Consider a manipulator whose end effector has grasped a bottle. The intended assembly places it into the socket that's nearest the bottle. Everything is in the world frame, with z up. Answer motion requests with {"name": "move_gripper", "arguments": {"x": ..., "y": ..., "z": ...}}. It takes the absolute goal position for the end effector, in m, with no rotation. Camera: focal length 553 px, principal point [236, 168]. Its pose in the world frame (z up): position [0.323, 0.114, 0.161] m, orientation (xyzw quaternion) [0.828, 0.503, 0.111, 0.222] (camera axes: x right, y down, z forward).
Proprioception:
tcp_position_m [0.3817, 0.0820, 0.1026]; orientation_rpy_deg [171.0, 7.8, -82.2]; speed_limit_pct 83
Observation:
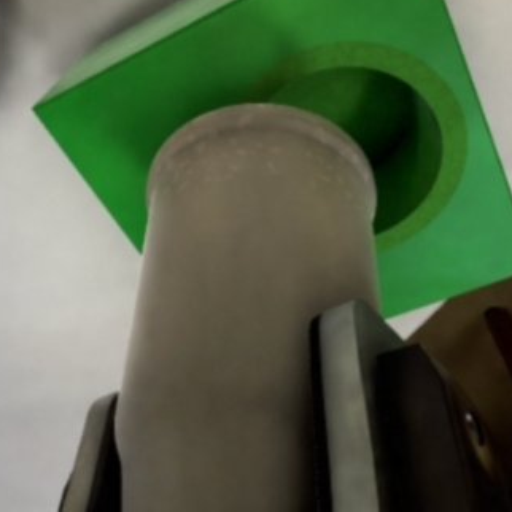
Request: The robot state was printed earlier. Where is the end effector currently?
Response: [0.3817, 0.0820, 0.1026]
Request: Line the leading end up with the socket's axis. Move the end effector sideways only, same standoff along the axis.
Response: {"name": "move_gripper", "arguments": {"x": 0.3928, "y": 0.0978, "z": 0.1026}}
